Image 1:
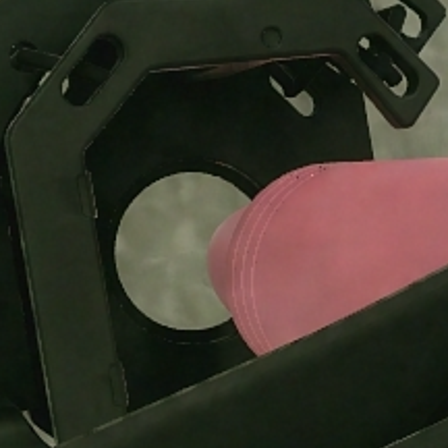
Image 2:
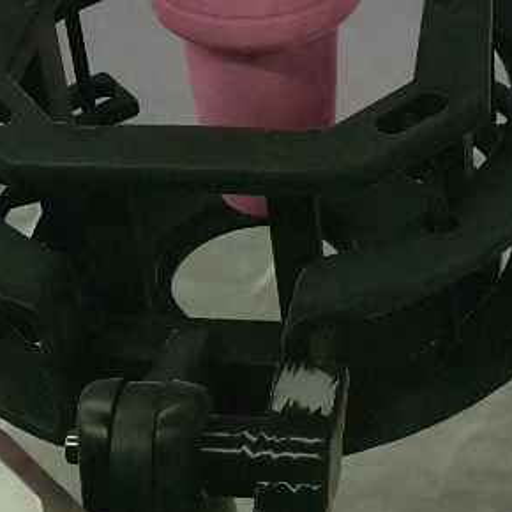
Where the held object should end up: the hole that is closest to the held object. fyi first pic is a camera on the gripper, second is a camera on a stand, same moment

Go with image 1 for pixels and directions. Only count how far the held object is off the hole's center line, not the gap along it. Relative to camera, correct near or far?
Near
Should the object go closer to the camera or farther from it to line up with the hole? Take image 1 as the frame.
Closer
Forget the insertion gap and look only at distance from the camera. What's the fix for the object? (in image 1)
Move it toward the camera.
